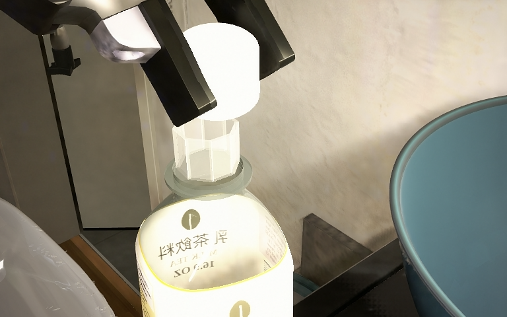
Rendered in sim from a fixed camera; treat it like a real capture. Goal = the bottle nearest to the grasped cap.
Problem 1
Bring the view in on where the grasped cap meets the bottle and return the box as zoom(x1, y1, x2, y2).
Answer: zoom(140, 0, 340, 200)
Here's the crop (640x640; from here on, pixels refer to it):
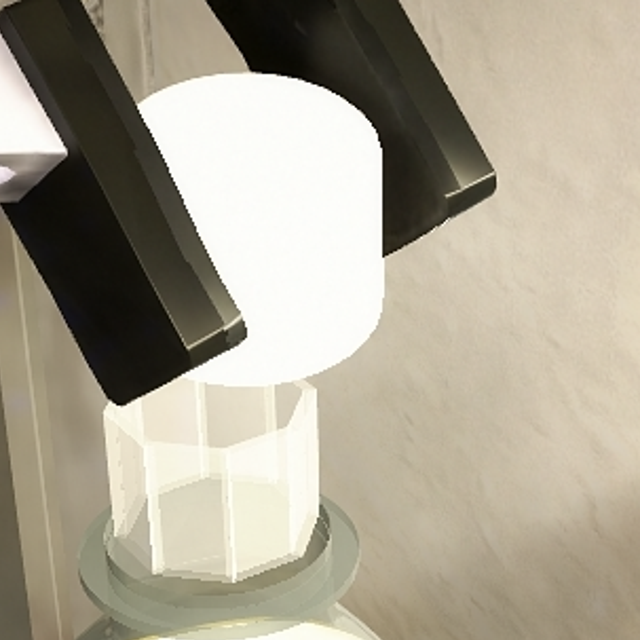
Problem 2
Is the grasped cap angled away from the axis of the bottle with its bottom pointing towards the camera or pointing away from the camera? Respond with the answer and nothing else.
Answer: away
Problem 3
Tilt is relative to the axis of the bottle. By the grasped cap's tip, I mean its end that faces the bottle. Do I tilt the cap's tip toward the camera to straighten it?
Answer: Yes.
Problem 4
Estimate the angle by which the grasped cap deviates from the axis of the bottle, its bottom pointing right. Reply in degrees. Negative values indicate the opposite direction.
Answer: 0
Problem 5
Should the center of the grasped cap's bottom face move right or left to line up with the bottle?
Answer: left
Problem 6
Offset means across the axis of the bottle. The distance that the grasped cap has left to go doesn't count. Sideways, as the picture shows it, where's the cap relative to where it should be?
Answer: Too far right
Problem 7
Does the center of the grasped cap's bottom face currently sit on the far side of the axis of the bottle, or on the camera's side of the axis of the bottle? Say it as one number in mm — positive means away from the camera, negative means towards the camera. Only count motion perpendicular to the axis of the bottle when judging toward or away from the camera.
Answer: -0.6
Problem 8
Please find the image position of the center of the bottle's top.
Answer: x=209, y=399
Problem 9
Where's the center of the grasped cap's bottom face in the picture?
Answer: x=247, y=298
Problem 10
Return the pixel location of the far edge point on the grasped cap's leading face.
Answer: x=243, y=216
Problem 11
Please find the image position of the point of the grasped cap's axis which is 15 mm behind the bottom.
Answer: x=243, y=183
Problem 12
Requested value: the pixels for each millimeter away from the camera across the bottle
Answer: 4.5
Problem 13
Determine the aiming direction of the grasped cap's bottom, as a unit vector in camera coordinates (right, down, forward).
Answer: [-0.02, 0.71, 0.71]
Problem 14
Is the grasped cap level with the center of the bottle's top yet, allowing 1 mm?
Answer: no
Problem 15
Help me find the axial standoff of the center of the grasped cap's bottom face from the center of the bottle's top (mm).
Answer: 12.8 mm
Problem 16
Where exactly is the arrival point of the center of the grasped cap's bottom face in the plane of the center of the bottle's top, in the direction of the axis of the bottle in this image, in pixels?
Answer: x=251, y=400
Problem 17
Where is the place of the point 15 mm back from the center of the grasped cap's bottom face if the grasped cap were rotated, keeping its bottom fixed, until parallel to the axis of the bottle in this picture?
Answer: x=243, y=168
